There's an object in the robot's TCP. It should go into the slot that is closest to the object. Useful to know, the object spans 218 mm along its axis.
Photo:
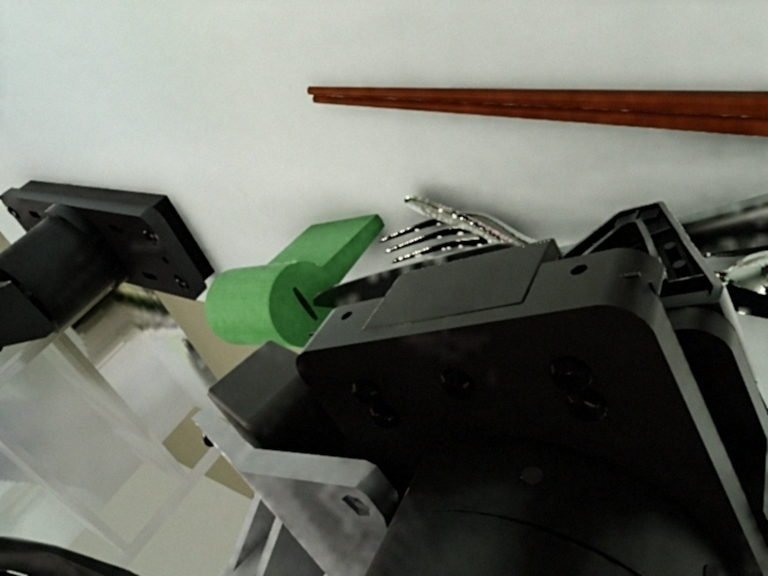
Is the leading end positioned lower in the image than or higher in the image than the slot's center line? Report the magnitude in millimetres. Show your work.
Leading end at [313, 303], slot at [305, 304]
Gap along the axis ≈ 3.0 mm
Pushed straight in, it lands at [309, 303]
Its miss has a component of 0.7 px up in the image
Scale that way ≈ 2.4 px/mm
Offset = 0.7 / 2.4 = 0.3 mm
So: higher, 0.3 mm
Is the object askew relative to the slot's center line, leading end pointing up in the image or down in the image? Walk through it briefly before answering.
Leading end at [313, 303]
50 mm back along its center line: [405, 285]
If it were straight, that would be at [397, 301]
The difference has a component of 15.9 px up in the image
At about 2.76 px/mm, that's 15.9 / 2.76 = 5.8 mm
Its rear end leans asin(5.8 / 50) = 7° that way, so its leading end points down in the image
So: down
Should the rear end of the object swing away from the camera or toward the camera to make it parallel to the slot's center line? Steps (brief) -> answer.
If it were straight, the object would be seen about 37° from end-on
It's seen about 43° from end-on
Its rear end leans 43 - 37 = 6° away from the camera, so its leading end points toward the camera
So: toward
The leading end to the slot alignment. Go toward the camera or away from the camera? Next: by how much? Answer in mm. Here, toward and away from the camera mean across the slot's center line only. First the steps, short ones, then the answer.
Leading end at [313, 303], slot at [305, 304]
Gap along the axis ≈ 3.0 mm
Pushed straight in, it lands at [309, 303]
Its miss has a component of 3.8 px away from the camera
Scale that way ≈ 1.94 px/mm
Offset = 3.8 / 1.94 = 2.0 mm
So: toward, 2.0 mm
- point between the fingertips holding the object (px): [648, 240]
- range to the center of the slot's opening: 27.9 cm
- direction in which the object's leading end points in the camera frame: [-0.74, 0.15, 0.65]
